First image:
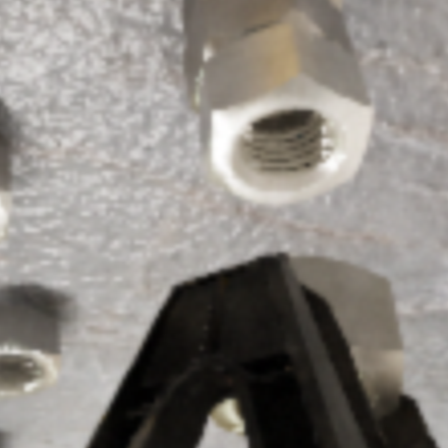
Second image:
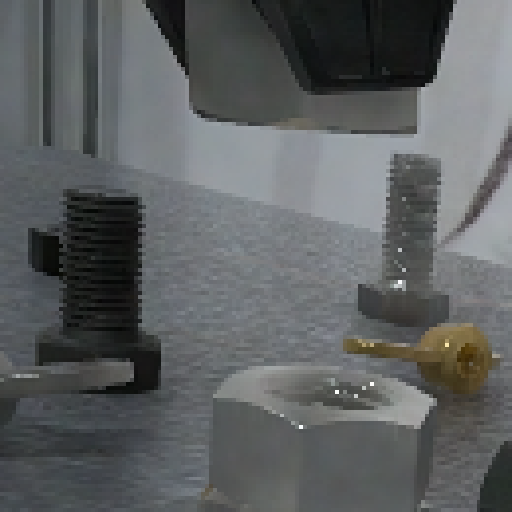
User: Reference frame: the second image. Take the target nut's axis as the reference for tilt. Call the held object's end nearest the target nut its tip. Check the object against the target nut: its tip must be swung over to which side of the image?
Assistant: Left

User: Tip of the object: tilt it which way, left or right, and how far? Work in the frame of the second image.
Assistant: 4.8° to the left

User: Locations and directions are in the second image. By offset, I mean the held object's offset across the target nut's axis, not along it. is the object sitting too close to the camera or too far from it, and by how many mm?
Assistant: too far from the camera, 2 mm

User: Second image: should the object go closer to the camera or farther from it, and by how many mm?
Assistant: closer to the camera, 2 mm

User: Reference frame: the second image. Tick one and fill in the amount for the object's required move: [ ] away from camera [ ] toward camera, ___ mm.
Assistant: Toward camera, 2 mm

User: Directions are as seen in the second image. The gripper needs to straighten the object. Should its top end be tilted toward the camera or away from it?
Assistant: toward

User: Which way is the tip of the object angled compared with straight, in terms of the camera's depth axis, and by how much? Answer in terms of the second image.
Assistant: Toward the camera, 1.6°

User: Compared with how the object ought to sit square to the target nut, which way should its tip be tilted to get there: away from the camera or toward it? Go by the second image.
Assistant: Away from the camera

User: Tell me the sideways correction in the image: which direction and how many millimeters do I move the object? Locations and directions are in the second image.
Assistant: Right, 4 mm
